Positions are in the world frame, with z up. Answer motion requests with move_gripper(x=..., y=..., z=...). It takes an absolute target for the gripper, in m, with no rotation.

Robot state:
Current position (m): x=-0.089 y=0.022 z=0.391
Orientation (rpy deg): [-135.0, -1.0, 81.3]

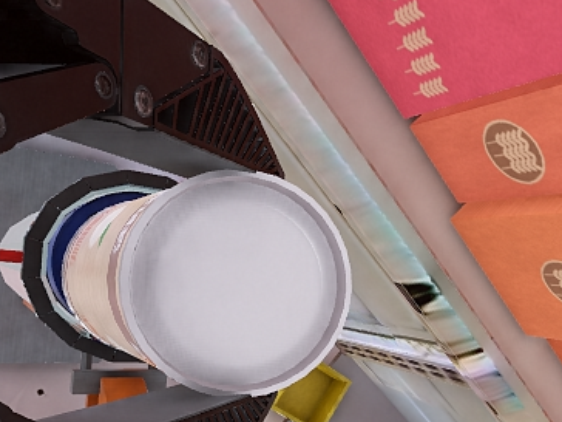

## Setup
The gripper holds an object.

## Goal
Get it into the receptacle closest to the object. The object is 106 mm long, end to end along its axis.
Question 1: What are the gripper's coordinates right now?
x=-0.089 y=0.022 z=0.391
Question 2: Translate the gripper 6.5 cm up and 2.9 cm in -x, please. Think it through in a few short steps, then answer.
Now at x=-0.089 y=0.022 z=0.391
Move by x=-0.029 y=0.000 z=0.065
x: -0.089 - 0.029 = -0.118
y: 0.022 + 0.000 = 0.022
z: 0.391 + 0.065 = 0.456
Final answer: move_gripper(x=-0.118, y=0.022, z=0.456)
